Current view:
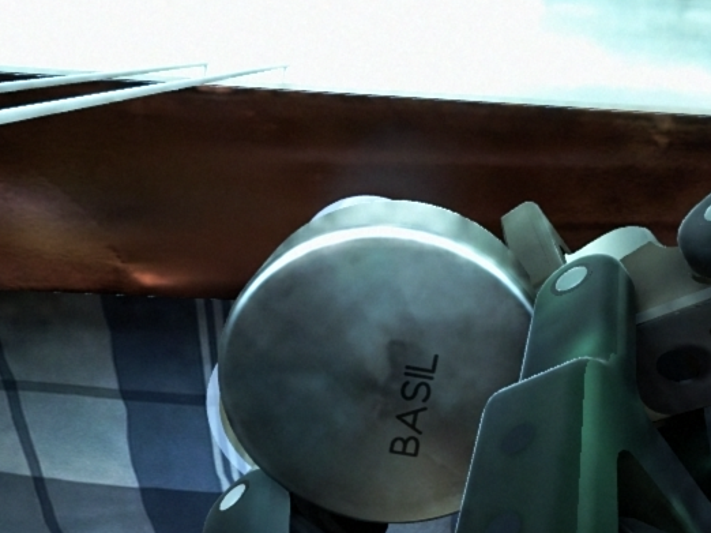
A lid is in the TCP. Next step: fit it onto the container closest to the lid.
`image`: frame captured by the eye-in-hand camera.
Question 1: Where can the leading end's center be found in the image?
[398, 346]
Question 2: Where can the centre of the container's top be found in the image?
[314, 415]
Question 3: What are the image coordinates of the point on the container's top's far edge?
[291, 498]
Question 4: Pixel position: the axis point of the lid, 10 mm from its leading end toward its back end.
[391, 379]
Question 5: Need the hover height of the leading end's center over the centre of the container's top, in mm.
15.7
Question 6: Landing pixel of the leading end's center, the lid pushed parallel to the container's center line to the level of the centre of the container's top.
[406, 305]
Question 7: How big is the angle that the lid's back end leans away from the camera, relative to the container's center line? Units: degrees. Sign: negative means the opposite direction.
0
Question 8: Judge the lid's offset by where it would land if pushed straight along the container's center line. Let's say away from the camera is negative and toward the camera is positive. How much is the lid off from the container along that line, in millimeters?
+25.9 mm
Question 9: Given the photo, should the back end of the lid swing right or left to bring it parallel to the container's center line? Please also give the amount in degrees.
0°
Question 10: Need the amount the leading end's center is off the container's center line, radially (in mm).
27.7
